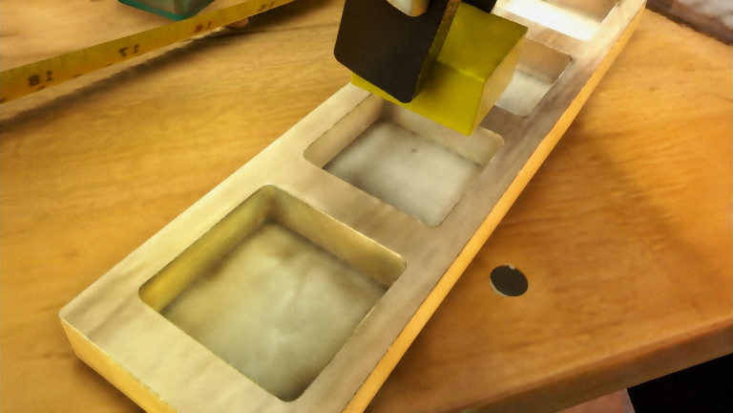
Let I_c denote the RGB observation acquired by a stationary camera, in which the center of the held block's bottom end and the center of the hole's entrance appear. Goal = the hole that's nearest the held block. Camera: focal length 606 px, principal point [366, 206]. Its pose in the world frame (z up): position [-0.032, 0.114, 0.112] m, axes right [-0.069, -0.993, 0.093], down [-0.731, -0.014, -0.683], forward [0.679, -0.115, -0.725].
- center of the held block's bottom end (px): [433, 83]
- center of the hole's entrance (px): [406, 147]
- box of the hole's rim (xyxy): [297, 82, 508, 230]
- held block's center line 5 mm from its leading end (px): [437, 66]
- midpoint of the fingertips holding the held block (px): [415, 51]
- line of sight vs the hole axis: 49.6 deg
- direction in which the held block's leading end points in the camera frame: [-0.12, 0.67, 0.73]
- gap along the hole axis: 10.8 mm
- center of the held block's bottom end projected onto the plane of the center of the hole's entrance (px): [426, 117]
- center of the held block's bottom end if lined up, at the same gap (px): [413, 112]

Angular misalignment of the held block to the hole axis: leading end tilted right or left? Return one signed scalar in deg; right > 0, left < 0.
-1.5

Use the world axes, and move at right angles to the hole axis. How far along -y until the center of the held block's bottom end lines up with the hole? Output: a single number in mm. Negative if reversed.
-6.6

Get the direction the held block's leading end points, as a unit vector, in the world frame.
[0.01, 0.02, -1.00]

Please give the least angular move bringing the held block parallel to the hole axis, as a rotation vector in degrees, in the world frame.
[-1, 1, 0]

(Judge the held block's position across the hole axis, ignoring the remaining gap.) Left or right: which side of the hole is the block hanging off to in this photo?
right

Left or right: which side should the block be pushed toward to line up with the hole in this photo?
left

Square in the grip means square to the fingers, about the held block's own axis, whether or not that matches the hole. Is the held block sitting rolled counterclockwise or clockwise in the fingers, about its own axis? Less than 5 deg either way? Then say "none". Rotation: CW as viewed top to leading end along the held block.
none

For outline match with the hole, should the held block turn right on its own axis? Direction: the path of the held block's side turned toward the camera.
no

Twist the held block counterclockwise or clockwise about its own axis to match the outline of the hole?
clockwise

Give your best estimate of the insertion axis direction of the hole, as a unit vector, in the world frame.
[0.00, 0.00, -1.00]

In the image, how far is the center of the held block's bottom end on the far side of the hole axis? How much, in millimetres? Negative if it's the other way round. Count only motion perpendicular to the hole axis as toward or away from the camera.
13.5

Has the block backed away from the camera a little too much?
Yes

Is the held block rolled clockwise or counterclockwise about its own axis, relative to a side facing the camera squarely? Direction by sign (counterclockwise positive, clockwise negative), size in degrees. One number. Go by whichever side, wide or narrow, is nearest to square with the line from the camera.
-17.7
